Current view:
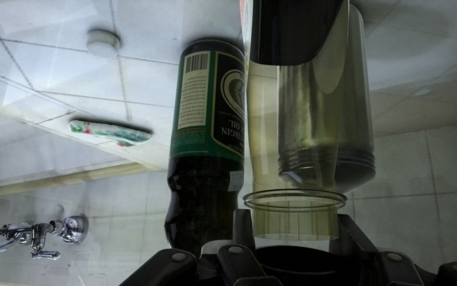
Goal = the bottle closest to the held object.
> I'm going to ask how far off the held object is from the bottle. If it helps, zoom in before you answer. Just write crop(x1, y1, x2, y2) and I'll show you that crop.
crop(200, 106, 380, 286)
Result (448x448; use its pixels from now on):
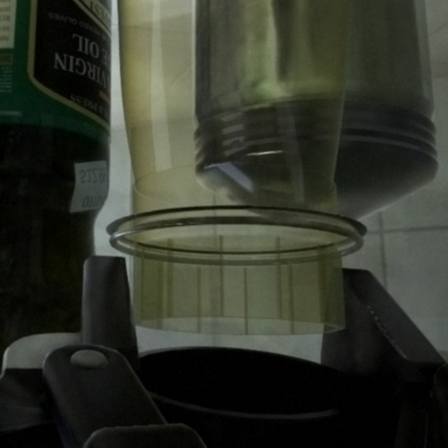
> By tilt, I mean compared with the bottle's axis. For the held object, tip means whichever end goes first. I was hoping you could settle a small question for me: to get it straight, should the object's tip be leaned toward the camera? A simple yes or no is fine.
No
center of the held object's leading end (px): [238, 376]
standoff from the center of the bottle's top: 7.9 mm
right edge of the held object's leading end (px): [368, 390]
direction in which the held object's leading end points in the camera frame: [0.05, -1.00, 0.03]
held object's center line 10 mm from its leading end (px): [235, 439]
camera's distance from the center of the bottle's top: 15.7 cm
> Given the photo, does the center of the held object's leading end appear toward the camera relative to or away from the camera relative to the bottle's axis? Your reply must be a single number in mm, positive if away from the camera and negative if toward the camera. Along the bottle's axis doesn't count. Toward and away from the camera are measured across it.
-0.4
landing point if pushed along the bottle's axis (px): [237, 326]
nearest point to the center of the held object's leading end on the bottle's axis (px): [236, 376]
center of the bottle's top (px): [235, 327]
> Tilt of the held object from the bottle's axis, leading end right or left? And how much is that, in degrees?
right, 4.0°
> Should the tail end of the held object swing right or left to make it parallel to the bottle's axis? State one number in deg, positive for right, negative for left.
4.0
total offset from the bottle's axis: 0.5 mm
